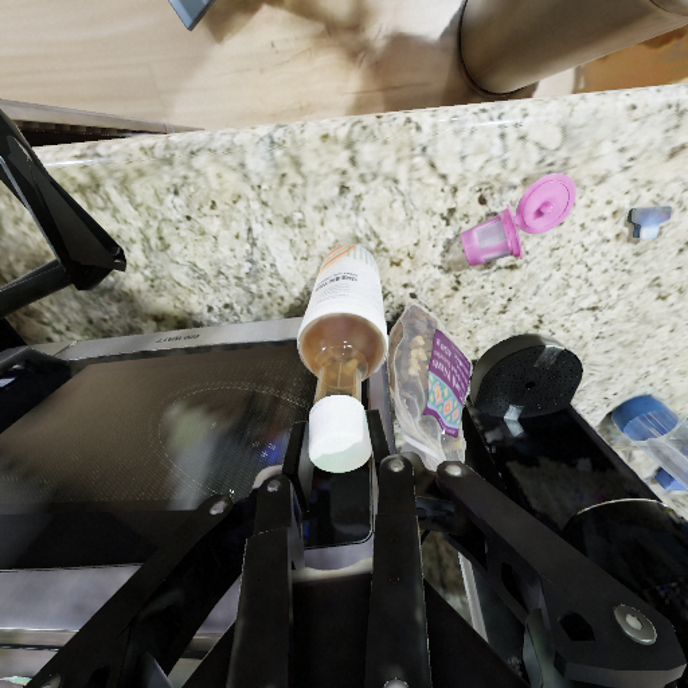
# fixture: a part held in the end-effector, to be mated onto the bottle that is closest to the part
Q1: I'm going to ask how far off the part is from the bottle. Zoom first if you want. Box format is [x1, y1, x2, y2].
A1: [290, 360, 430, 500]
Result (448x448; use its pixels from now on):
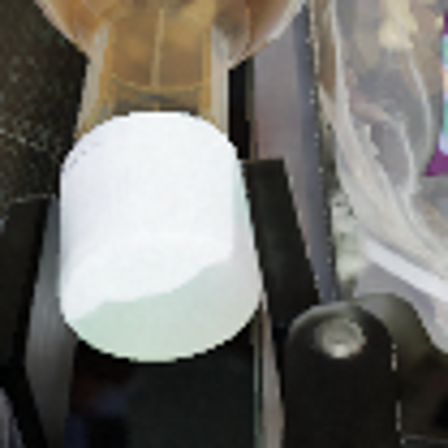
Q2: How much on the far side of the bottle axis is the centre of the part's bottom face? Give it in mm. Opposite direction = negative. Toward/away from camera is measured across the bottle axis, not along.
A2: 4.0
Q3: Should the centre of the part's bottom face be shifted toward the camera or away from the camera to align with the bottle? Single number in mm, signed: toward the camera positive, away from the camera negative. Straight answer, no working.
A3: 4.0
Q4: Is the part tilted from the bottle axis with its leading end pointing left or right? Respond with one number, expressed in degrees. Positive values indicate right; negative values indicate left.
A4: -5.9
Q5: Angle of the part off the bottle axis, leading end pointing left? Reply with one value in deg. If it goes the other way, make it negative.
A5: 5.9
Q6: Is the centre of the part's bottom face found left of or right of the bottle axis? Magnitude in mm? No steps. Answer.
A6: Right, 0.4 mm
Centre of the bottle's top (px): (151, 143)
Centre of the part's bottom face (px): (151, 177)
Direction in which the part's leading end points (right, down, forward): [-0.06, -0.56, 0.82]
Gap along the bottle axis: 3.9 mm
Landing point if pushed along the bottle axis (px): (152, 160)
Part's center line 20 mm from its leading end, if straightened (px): (142, 279)
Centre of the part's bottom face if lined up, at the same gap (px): (150, 161)
